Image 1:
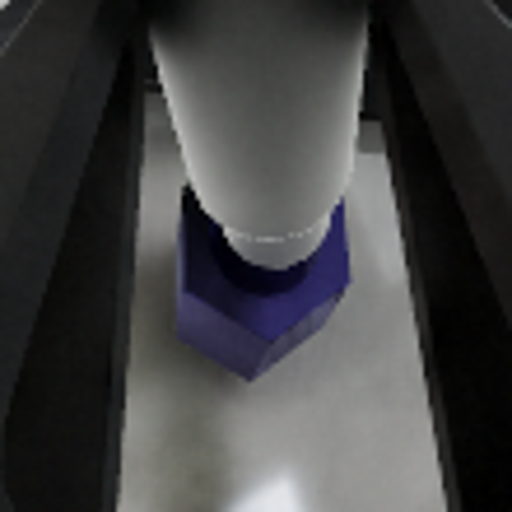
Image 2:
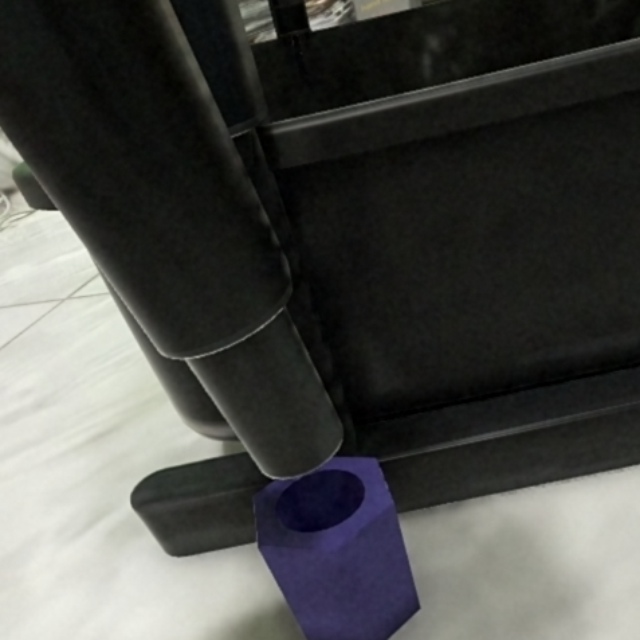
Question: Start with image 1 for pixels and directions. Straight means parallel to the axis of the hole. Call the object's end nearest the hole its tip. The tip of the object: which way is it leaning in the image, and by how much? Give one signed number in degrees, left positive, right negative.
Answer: -7°
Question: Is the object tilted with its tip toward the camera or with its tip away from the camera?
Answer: It's tilted 4° with its tip away from the camera.
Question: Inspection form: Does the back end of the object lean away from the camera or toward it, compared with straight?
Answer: The back end leans 4° toward the camera.
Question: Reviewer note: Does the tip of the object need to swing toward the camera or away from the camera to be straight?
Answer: The tip needs to swing 4° toward the camera.
